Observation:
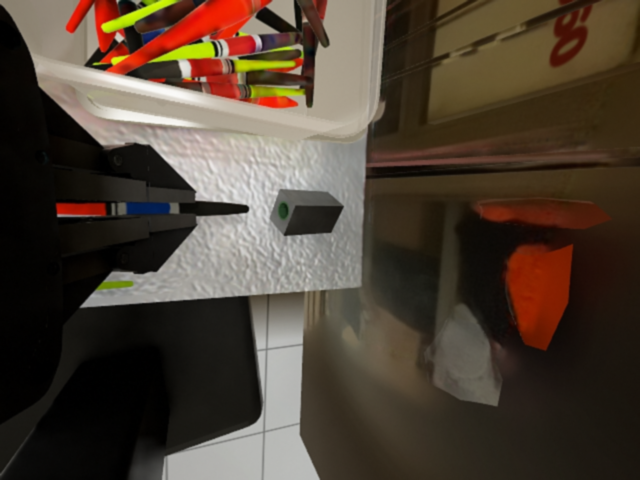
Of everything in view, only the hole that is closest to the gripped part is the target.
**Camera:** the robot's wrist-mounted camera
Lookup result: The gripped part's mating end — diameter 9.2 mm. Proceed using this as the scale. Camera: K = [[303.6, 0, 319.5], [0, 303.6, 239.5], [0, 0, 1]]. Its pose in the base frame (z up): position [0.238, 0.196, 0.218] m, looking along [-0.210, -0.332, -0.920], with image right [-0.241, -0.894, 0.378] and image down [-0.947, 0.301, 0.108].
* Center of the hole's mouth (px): (283, 210)
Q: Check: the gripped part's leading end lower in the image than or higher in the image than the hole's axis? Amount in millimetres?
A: Higher, 1.1 mm
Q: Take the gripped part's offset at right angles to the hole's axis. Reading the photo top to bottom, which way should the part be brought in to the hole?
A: Toward the bottom
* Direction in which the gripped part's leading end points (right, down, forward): [0.76, -0.06, 0.64]
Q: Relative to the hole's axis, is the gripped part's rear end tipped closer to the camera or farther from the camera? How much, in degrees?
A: Farther, 3°
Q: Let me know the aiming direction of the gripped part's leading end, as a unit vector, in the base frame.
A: [-0.26, -0.91, -0.31]
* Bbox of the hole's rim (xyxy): [278, 202, 288, 218]
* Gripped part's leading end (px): (248, 208)
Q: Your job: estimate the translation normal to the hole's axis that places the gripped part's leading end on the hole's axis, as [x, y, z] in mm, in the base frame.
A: [-1.4, -1.1, 3.8]
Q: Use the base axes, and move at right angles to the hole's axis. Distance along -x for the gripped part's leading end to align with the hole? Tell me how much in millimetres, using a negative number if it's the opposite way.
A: 1.4
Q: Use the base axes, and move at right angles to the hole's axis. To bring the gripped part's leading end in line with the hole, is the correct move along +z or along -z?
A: +z
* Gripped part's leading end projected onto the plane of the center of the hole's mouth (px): (279, 209)
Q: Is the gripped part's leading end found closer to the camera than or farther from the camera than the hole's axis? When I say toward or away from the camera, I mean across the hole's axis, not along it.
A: Farther
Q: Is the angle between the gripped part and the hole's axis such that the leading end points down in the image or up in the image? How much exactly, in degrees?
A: 0°
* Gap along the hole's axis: 24.3 mm
